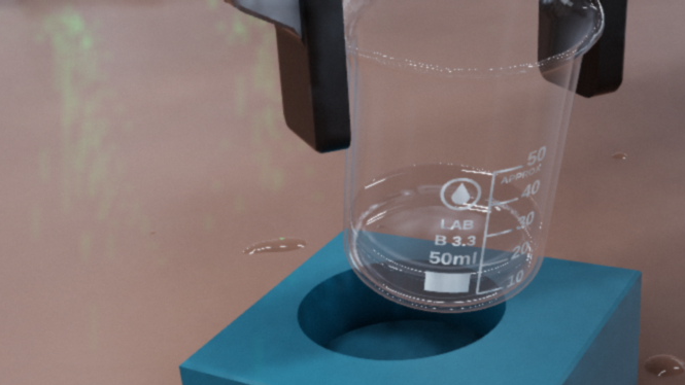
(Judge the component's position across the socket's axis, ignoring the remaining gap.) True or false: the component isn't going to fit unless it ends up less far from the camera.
True
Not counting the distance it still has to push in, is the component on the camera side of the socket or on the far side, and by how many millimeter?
On the far side, 12.3 mm.
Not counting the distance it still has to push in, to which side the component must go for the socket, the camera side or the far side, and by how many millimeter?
To the camera side, 12.3 mm.
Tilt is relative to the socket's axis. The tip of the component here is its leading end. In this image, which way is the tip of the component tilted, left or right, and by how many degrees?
Left, 6.8 degrees
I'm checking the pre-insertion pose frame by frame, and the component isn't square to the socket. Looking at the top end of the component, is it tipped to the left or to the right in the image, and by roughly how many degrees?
To the right, about 6.8°
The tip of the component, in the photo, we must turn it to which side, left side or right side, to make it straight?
right
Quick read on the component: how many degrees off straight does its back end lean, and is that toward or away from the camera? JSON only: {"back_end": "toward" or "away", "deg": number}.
{"back_end": "toward", "deg": 13.4}
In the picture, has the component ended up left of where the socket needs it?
No
